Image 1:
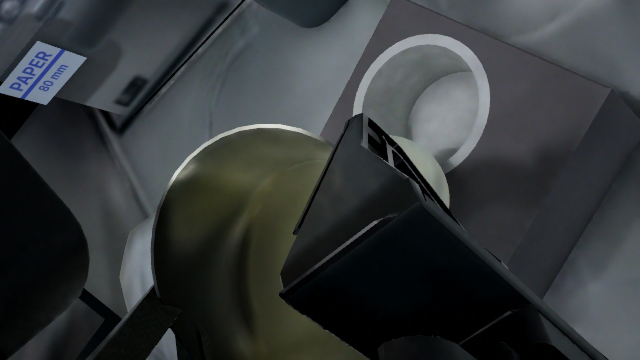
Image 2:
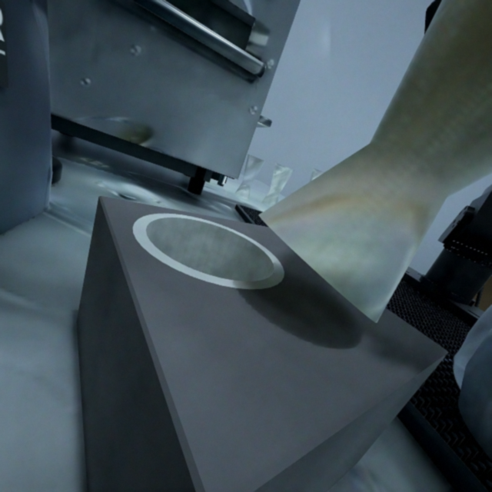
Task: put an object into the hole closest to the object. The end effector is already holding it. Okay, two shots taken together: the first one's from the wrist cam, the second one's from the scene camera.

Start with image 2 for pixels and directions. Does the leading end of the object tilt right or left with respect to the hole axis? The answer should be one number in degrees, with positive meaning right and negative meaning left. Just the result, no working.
-19
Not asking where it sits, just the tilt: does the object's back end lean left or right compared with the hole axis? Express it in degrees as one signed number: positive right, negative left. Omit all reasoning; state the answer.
19
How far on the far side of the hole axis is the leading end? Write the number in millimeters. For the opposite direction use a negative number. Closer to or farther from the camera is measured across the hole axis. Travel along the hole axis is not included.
-13
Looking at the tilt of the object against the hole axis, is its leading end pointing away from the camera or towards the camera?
towards
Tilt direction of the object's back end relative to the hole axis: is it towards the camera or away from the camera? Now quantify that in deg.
10° away
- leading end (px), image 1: (387, 197)
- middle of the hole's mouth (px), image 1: (417, 107)
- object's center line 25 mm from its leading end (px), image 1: (367, 209)
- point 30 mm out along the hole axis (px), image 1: (377, 86)
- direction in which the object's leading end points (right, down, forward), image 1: [0.34, -0.13, 0.93]
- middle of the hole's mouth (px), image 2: (214, 244)
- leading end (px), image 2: (313, 264)
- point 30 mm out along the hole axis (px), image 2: (242, 164)
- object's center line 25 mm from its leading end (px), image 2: (376, 199)
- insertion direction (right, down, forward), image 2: [-0.36, 0.88, 0.32]
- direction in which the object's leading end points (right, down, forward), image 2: [-0.66, 0.73, 0.17]
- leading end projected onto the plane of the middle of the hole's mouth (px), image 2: (297, 296)
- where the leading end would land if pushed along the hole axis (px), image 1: (402, 201)
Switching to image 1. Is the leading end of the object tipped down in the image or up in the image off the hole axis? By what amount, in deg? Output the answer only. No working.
10° up
